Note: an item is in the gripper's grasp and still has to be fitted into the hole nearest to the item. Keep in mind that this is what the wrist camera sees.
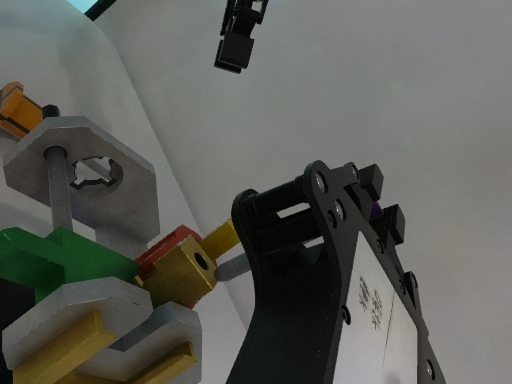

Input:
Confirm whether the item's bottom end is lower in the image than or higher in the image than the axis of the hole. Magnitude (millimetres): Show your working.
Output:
Leading end at x=216, y=276, hole at x=201, y=260
Gap along the axis ≈ 1.9 mm
Pushed straight in, it lands at x=213, y=278
Its miss has a component of 21.3 px toward the bottom of the picture
Scale that way ≈ 2.28 px/mm
Offset = 21.3 / 2.28 = 9.3 mm
So: Lower, 9.3 mm
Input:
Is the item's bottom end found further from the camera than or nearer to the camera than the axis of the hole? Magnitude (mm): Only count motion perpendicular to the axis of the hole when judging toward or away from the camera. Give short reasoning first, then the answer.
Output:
Leading end at x=216, y=276, hole at x=201, y=260
Gap along the axis ≈ 1.9 mm
Pushed straight in, it lands at x=213, y=278
Its miss has a component of 0.8 px nearer to the camera
Scale that way ≈ 0.87 px/mm
Offset = 0.8 / 0.87 = 0.9 mm
So: Nearer, 0.9 mm
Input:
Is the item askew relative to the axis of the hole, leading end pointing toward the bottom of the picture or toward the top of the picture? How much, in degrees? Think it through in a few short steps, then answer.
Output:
Leading end at x=216, y=276
10 mm back along its center line: x=235, y=267
If it were straight, that would be at x=234, y=264
The difference has a component of 3.5 px toward the bottom of the picture
At about 2.32 px/mm, that's 3.5 / 2.32 = 1.5 mm
Its tail end leans asin(1.5 / 10) = 9° that way, so its leading end points toward the top of the picture
So: Up, 9°
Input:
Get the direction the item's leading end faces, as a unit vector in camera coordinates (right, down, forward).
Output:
[-0.86, 0.45, 0.23]
